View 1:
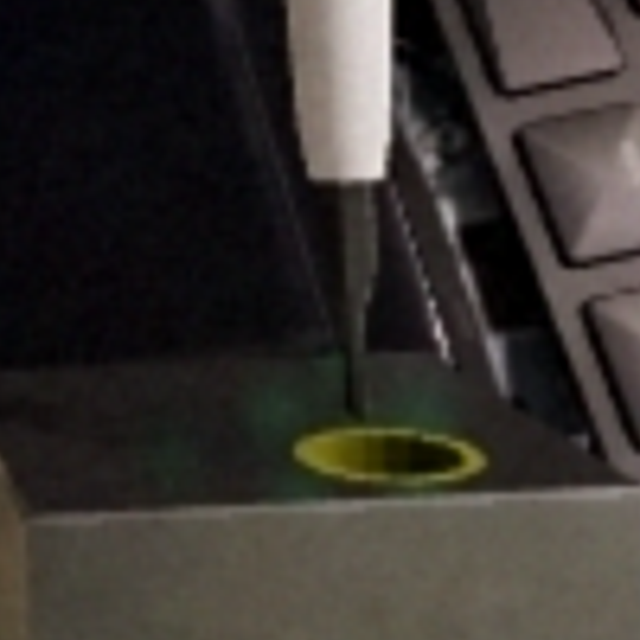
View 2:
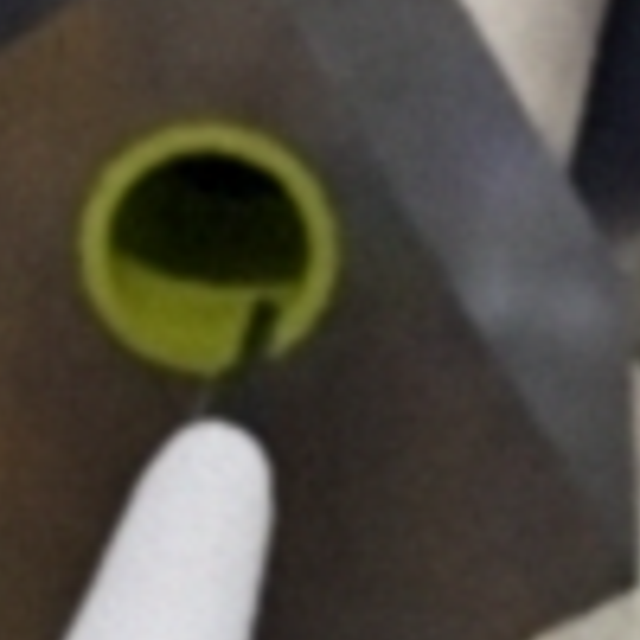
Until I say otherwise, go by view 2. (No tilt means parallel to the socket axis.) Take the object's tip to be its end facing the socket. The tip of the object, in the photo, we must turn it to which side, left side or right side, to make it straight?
left
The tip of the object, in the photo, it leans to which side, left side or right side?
right
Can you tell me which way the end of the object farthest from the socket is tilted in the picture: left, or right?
Left
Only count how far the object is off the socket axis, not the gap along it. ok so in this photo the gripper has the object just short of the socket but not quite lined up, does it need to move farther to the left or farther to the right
farther to the left
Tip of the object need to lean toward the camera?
No
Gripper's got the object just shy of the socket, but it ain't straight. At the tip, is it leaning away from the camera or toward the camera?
Toward
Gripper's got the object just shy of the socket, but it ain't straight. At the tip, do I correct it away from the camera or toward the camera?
Away
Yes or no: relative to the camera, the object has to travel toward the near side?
Yes
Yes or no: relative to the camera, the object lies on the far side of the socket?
Yes
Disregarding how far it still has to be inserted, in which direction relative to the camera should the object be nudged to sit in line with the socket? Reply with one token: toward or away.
toward
